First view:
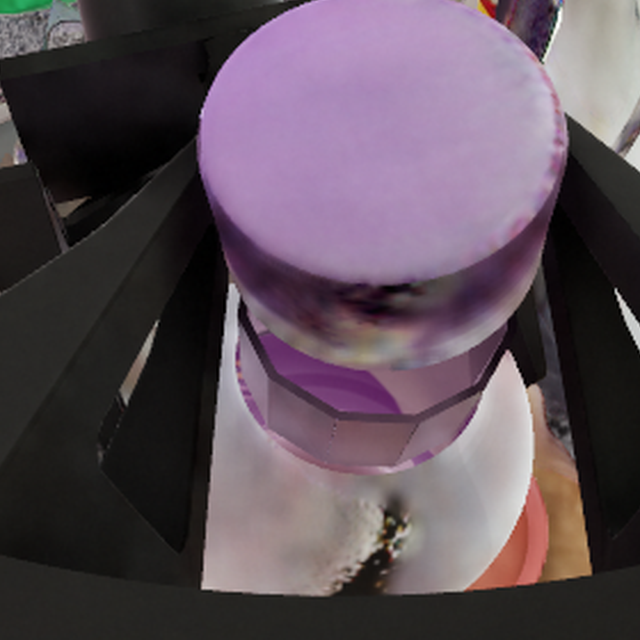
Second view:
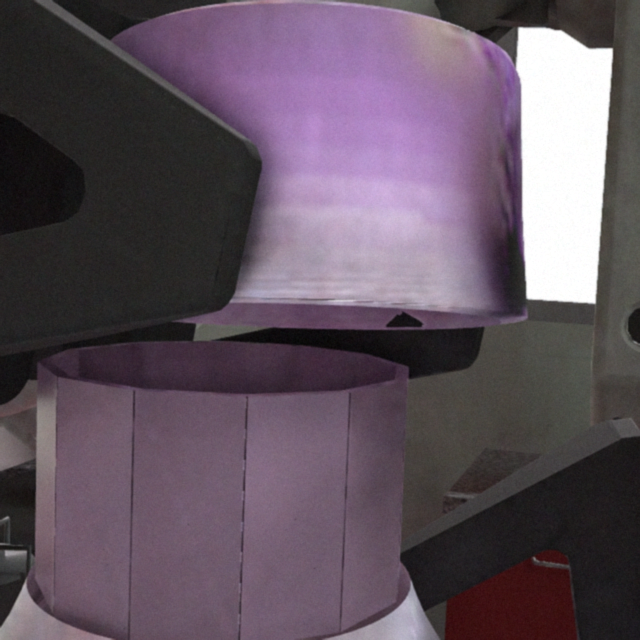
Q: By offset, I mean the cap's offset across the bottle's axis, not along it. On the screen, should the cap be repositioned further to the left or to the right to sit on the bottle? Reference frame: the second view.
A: It should be repositioned further to the left.
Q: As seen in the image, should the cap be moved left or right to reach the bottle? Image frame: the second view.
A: Left
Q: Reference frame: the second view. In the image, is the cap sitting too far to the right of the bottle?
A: Yes
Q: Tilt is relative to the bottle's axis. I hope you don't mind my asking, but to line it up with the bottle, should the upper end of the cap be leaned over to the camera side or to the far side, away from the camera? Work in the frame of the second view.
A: Camera side
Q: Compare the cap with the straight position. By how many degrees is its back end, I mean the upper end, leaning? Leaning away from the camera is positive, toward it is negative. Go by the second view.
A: +9°
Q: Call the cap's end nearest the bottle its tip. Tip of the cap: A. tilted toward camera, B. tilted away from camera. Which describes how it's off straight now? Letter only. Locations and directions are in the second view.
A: A
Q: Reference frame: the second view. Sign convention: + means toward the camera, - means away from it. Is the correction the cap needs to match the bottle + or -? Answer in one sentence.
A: The correction is -.
